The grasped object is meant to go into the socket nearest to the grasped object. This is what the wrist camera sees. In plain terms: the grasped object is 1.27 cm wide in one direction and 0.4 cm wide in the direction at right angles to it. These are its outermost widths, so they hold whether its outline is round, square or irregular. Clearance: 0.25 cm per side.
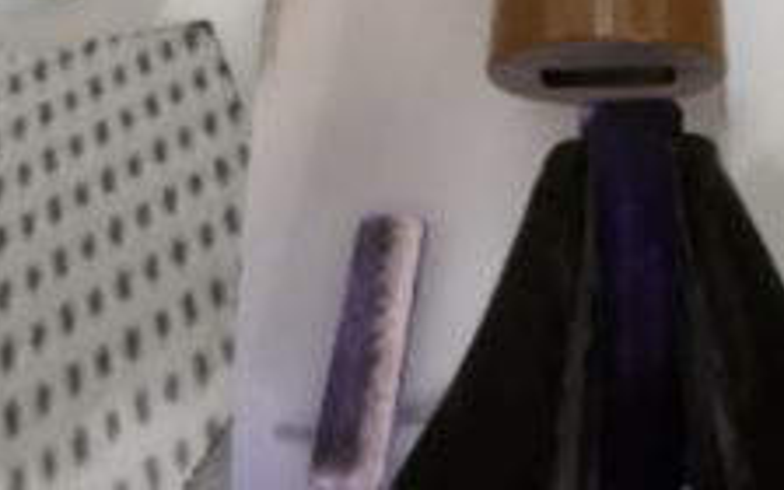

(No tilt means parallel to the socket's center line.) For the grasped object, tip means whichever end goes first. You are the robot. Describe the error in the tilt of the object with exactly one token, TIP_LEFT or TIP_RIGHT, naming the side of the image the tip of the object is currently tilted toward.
TIP_LEFT
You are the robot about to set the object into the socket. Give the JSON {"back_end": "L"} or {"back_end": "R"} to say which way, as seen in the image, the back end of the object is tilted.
{"back_end": "R"}
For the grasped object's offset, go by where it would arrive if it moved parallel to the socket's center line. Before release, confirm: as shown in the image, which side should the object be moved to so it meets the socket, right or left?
Left
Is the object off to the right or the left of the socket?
It's off to the right.
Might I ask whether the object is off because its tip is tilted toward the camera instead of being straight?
Yes
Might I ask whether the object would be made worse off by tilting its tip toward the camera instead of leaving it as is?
Yes
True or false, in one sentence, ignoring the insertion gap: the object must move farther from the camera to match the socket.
True, it must move farther from the camera.
